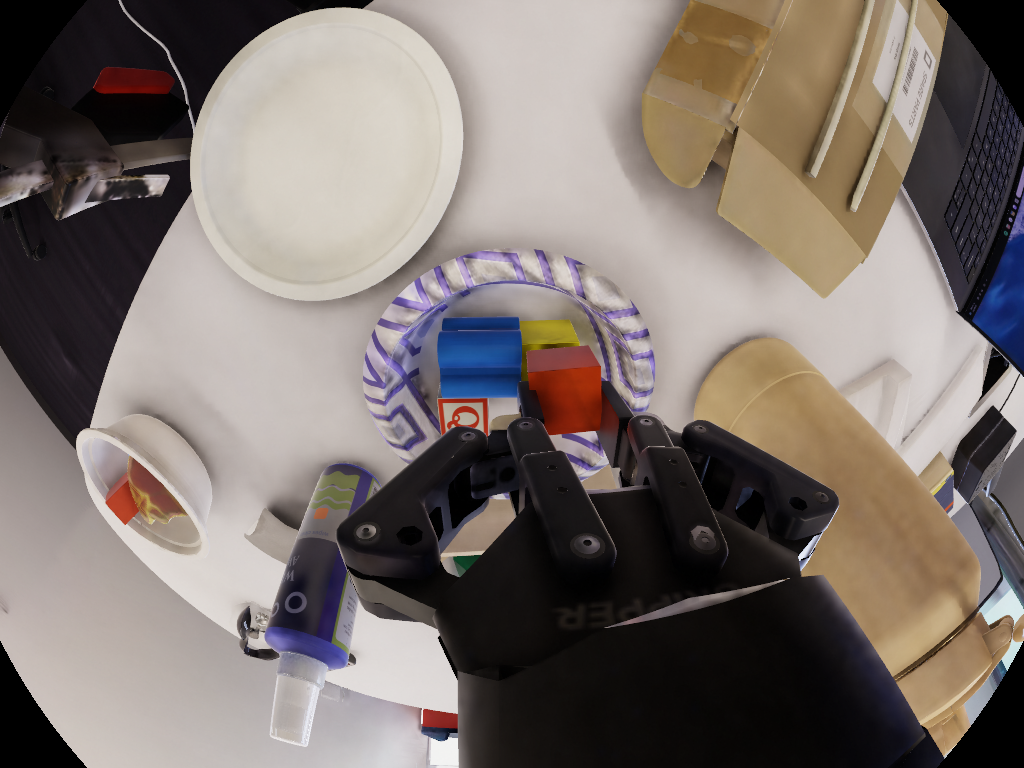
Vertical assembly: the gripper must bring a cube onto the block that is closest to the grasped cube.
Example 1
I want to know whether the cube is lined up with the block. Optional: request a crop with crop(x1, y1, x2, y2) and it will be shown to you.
crop(460, 300, 610, 450)
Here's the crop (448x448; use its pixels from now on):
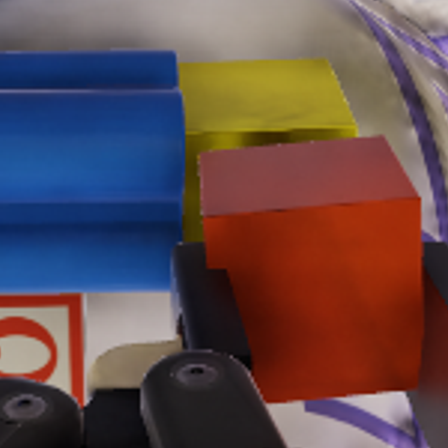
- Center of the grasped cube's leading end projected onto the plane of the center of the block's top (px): (288,193)
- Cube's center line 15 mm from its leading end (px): (308,267)
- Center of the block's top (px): (268,208)
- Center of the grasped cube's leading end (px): (298,230)
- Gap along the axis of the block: 11.6 mm

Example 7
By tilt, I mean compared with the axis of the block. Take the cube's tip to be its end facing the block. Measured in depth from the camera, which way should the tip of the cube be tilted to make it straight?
Toward the camera

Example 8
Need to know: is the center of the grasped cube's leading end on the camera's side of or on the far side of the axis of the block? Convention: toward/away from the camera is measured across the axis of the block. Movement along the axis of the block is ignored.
Camera's side
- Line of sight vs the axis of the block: 31 deg

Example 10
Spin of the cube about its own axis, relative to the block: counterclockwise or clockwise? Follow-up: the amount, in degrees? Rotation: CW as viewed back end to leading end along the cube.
4 deg counterclockwise
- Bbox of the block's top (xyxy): [179, 126, 359, 285]

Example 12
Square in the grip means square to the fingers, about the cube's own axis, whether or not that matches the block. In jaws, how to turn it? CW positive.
+7°

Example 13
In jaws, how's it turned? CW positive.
-7°
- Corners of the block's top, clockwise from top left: (179,132), (359,126), (349,277), (182,285)
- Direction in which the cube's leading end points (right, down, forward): [0.02, -0.38, 0.93]
